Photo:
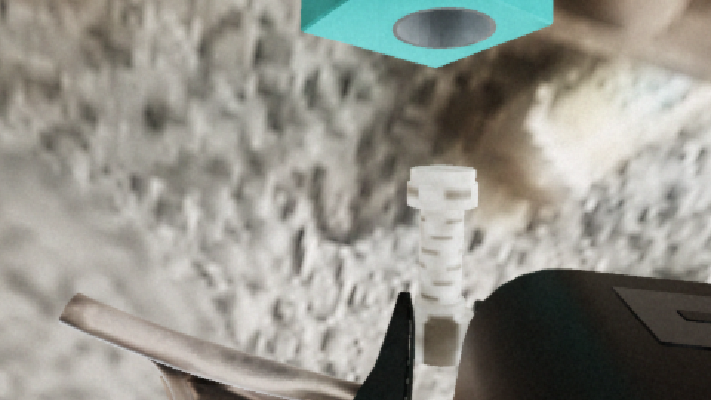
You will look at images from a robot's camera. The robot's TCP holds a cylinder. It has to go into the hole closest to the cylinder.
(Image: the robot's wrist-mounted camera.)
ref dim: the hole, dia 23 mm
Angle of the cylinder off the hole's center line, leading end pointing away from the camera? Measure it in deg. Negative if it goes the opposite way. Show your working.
If it were straight, the cylinder would be seen about 83° from end-on
It's seen about 96° from end-on
Its rear end leans 96 - 83 = 13° farther from the camera, so its leading end points closer to the camera
Final answer: -13

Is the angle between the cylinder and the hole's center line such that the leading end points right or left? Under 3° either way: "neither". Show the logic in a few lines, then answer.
Leading end at (443, 167)
50 mm back along its center line: (438, 343)
If it were straight, that would be at (439, 358)
The difference has a component of 1.7 px left
At about 3.72 px/mm, that's 1.7 / 3.72 = 0.5 mm
Its rear end leans asin(0.5 / 50) = 1° that way, so its leading end points right
Final answer: neither

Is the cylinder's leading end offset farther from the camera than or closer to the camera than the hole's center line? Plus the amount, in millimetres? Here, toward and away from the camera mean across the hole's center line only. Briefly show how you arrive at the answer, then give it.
Leading end at (443, 167), hole at (443, 30)
Gap along the axis ≈ 33.3 mm
Pushed straight in, it lands at (445, 42)
Its miss has a component of 11.8 px farther from the camera
Scale that way ≈ 1.5 px/mm
Offset = 11.8 / 1.5 = 7.9 mm
Final answer: 7.9 mm farther

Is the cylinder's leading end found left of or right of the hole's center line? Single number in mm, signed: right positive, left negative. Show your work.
Leading end at (443, 167), hole at (443, 30)
Gap along the axis ≈ 33.3 mm
Pushed straight in, it lands at (445, 42)
Its miss has a component of 2.3 px right
Scale that way ≈ 3.92 px/mm
Offset = 2.3 / 3.92 = 0.6 mm
Final answer: 0.6

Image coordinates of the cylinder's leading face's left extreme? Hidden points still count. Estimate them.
(411, 166)

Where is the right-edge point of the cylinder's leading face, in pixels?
(476, 167)

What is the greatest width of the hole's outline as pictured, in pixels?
94

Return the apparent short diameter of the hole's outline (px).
37

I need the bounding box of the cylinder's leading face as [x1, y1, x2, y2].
[411, 164, 476, 170]

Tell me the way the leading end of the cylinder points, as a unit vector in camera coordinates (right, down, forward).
[0.00, -0.98, -0.19]

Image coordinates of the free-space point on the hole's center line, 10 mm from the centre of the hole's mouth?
(442, 69)
